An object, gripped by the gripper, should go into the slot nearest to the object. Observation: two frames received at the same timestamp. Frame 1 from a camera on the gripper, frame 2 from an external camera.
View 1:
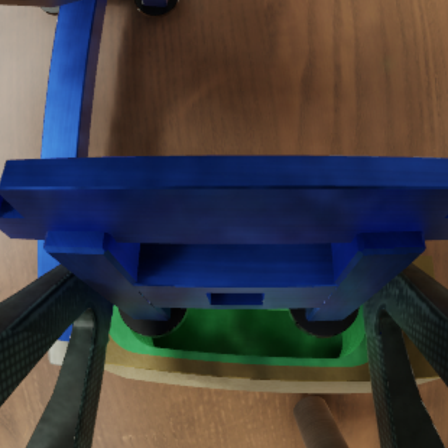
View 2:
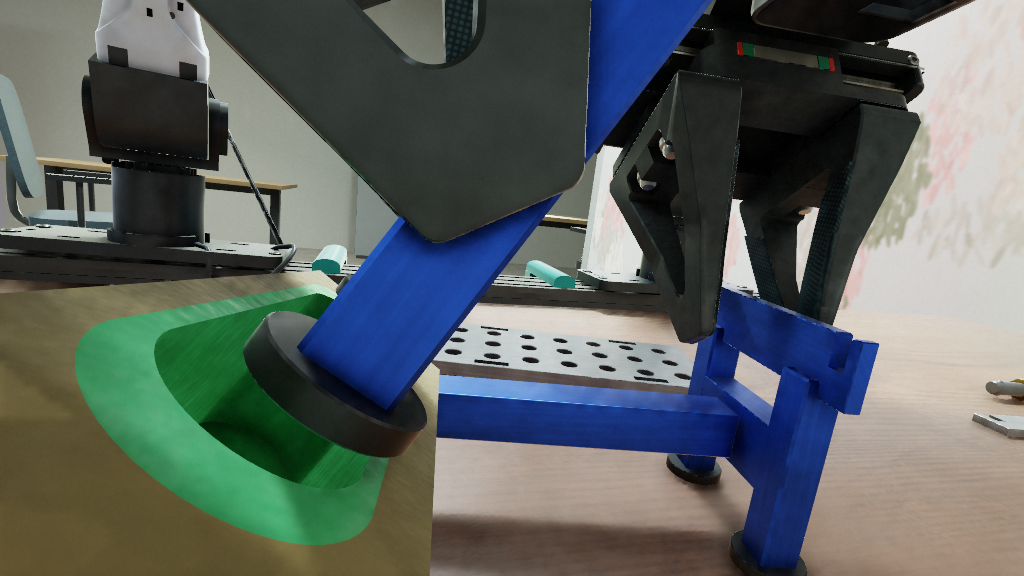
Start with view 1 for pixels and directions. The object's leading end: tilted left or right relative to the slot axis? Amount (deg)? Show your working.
Leading end at [238, 304]
50 mm back along its center line: [234, 250]
If it were straight, that would be at [231, 235]
The difference has a component of 3.4 px right
At about 5.17 px/mm, that's 3.4 / 5.17 = 0.7 mm
Its rear end leans asin(0.7 / 50) = 1° that way, so its leading end points left
So: left, 1°
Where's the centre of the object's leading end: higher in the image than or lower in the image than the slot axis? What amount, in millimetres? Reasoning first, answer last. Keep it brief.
Leading end at [238, 304], slot at [245, 316]
Gap along the axis ≈ 3.8 mm
Pushed straight in, it lands at [238, 308]
Its miss has a component of 8.1 px up in the image
Scale that way ≈ 3.05 px/mm
Offset = 8.1 / 3.05 = 2.7 mm
So: higher, 2.7 mm
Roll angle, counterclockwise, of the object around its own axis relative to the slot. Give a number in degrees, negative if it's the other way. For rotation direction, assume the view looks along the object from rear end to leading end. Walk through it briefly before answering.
Across its leading end, its midline runs from [121, 301] to [356, 302]
Matched to the slot, that would run from [121, 294] to [356, 309]
So it's rolled about 4° counterclockwise
So: +4
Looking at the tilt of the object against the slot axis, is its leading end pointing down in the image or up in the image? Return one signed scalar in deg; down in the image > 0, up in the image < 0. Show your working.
Leading end at [238, 304]
50 mm back along its center line: [234, 250]
If it were straight, that would be at [231, 235]
The difference has a component of 15.0 px down in the image
At about 4.71 px/mm, that's 15.0 / 4.71 = 3.2 mm
Its rear end leans asin(3.2 / 50) = 4° that way, so its leading end points up in the image
So: -4
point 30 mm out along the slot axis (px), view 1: [244, 286]
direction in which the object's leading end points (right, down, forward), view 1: [0.02, 0.46, 0.89]
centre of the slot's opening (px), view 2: [331, 354]
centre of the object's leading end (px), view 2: [361, 344]
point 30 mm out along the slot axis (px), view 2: [452, 219]
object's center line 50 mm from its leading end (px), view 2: [540, 116]
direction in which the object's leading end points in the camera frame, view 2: [-0.61, 0.79, -0.03]
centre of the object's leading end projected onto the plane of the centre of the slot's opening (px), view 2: [346, 360]
